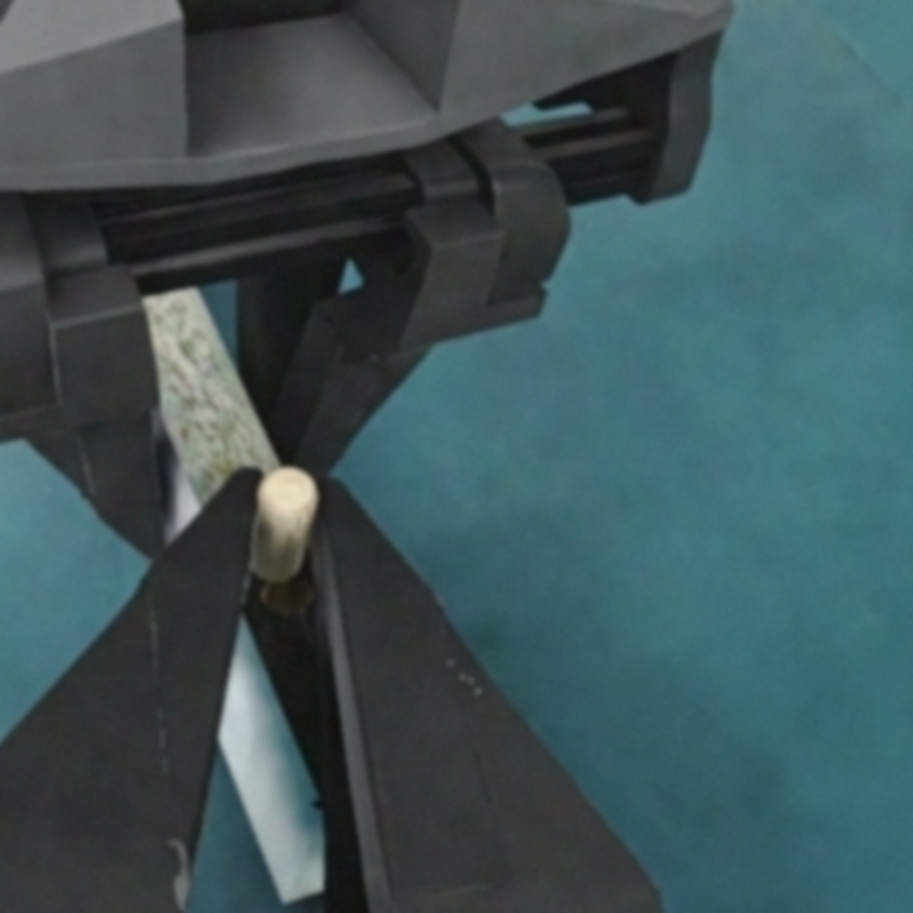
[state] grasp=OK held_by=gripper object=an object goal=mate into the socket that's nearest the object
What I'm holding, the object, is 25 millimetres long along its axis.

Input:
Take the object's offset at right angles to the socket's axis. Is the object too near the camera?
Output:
No
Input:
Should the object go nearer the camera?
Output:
Yes
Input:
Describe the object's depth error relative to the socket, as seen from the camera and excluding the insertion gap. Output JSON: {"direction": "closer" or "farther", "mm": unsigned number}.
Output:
{"direction": "farther", "mm": 3.8}
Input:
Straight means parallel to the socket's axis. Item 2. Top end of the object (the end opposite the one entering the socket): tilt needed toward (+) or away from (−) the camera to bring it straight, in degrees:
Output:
-7.0°
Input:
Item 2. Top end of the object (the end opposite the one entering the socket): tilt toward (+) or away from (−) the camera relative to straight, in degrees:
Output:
7.0°
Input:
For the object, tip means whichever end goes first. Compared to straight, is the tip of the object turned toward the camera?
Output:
No
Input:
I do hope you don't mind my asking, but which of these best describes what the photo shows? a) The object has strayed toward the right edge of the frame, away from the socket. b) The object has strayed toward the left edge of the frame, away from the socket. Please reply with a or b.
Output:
b
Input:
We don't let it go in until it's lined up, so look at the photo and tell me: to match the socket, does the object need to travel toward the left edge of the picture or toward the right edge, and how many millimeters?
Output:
Toward the right edge, 2.9 mm
